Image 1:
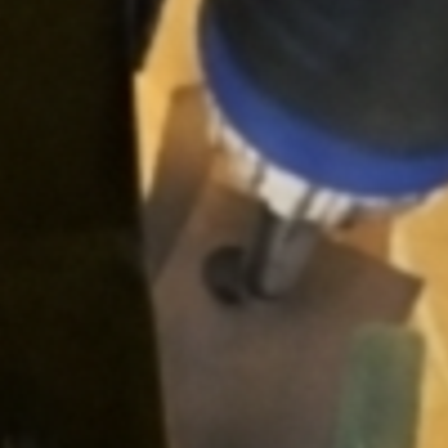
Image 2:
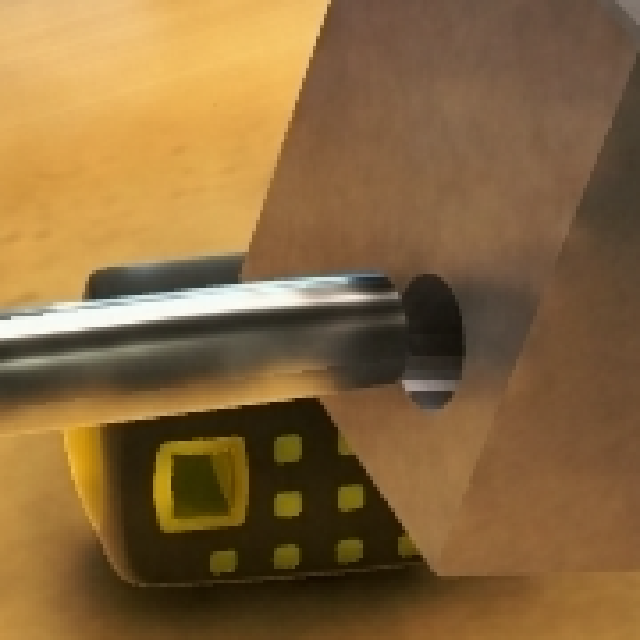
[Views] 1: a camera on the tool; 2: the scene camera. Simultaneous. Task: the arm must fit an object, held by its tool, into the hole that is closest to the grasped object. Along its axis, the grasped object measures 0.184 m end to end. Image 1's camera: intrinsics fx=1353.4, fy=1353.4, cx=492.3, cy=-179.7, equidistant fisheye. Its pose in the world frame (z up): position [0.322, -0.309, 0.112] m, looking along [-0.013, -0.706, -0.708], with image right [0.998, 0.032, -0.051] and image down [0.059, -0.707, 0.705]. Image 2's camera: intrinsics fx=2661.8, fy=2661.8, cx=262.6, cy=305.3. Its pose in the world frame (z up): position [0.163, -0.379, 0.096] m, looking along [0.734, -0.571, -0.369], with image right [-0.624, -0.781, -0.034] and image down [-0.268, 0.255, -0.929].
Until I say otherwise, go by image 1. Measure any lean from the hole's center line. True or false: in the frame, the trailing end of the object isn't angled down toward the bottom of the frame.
True

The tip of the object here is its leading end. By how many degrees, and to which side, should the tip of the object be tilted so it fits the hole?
3° to the right

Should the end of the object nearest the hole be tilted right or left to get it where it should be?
right

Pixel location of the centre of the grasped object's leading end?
[266, 276]

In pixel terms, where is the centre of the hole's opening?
[232, 275]

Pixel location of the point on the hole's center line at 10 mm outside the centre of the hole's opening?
[236, 262]

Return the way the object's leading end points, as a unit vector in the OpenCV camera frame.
[-0.28, 0.60, 0.75]

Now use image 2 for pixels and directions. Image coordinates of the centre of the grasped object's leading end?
[382, 328]

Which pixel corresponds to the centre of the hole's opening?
[429, 341]

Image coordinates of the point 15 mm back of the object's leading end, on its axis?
[179, 348]

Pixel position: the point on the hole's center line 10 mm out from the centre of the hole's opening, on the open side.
[297, 339]

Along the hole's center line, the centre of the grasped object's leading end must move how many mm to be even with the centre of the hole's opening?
0.7 mm

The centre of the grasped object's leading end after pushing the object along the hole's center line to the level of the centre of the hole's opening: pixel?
[392, 328]

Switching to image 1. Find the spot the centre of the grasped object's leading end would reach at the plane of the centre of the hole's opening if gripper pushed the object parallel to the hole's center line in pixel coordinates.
[266, 277]

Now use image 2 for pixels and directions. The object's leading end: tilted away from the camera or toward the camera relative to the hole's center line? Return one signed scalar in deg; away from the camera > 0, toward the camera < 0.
-4
